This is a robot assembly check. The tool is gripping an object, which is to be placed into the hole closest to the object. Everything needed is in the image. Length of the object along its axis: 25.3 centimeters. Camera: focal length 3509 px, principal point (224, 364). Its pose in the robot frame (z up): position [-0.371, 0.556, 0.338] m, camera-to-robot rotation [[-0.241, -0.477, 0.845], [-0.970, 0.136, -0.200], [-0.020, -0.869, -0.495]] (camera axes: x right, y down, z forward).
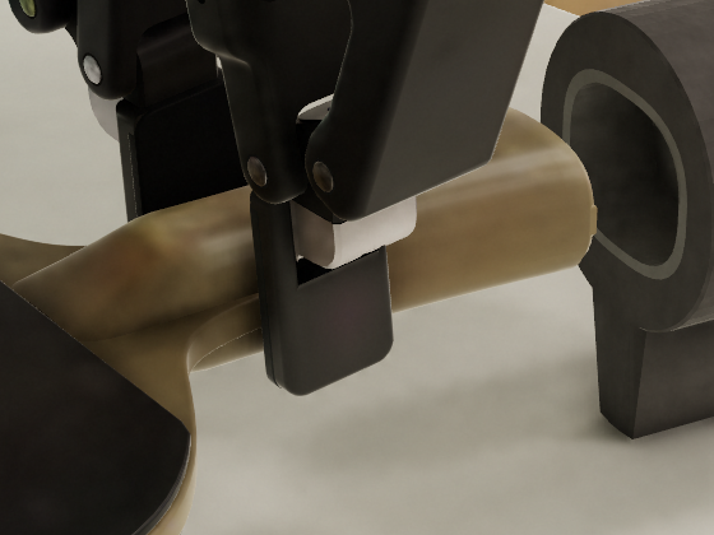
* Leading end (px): (540, 184)
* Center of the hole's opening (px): (622, 173)
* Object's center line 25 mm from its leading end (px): (424, 219)
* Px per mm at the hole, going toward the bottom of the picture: 5.5
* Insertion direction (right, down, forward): [0.90, -0.23, 0.37]
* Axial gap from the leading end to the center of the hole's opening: 25 mm
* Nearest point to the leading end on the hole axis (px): (502, 203)
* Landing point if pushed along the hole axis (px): (663, 153)

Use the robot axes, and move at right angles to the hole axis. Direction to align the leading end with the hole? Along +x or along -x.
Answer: +x

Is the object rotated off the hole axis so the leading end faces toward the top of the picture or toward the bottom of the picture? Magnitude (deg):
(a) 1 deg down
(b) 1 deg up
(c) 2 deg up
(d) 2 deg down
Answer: c

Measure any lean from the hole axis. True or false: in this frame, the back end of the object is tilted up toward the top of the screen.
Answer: False

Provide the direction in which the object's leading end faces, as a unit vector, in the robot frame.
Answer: [0.33, -0.94, -0.03]

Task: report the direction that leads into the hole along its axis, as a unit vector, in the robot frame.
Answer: [0.21, -0.98, 0.00]

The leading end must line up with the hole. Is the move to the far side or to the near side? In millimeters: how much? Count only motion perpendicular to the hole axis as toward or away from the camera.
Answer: Far side, 16 mm

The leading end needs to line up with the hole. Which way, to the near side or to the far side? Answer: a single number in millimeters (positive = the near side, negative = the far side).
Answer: -16

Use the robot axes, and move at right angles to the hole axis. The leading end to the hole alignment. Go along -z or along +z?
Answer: -z

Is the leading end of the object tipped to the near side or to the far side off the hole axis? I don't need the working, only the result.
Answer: Far side

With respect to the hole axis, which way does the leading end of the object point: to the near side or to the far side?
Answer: Far side
